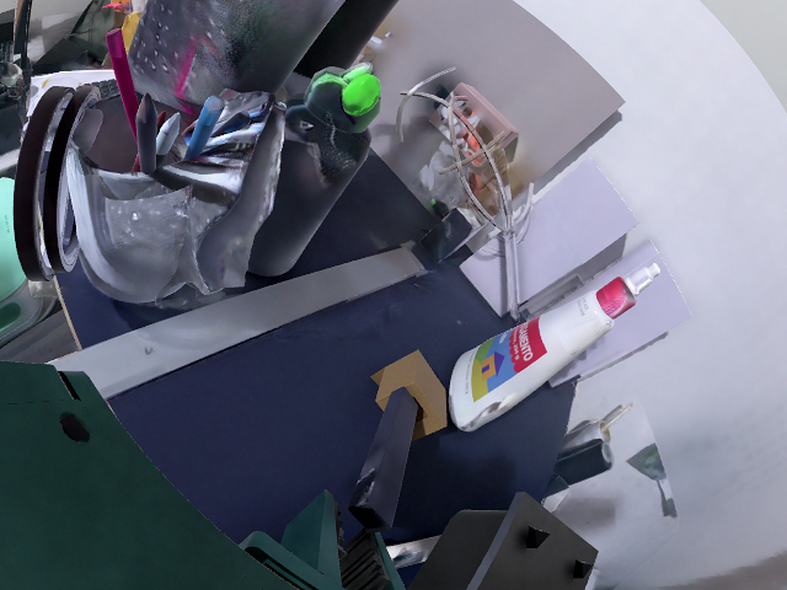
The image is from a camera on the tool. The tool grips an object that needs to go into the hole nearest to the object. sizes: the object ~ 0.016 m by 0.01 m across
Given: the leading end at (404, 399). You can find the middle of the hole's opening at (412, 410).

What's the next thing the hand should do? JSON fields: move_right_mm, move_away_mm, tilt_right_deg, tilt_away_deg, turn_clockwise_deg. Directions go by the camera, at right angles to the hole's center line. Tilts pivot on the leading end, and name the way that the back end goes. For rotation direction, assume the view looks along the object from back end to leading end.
{"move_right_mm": 5.1, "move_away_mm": 8.6, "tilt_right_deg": 3, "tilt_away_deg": 3, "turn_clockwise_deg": 0}
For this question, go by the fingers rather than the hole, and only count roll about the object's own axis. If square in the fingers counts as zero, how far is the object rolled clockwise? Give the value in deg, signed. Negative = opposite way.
14
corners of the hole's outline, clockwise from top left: (394, 403), (412, 394), (429, 416), (411, 424)
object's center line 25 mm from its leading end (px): (398, 422)
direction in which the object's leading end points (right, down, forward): [0.17, -0.22, 0.96]
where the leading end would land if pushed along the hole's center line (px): (404, 397)
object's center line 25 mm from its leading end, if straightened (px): (400, 425)
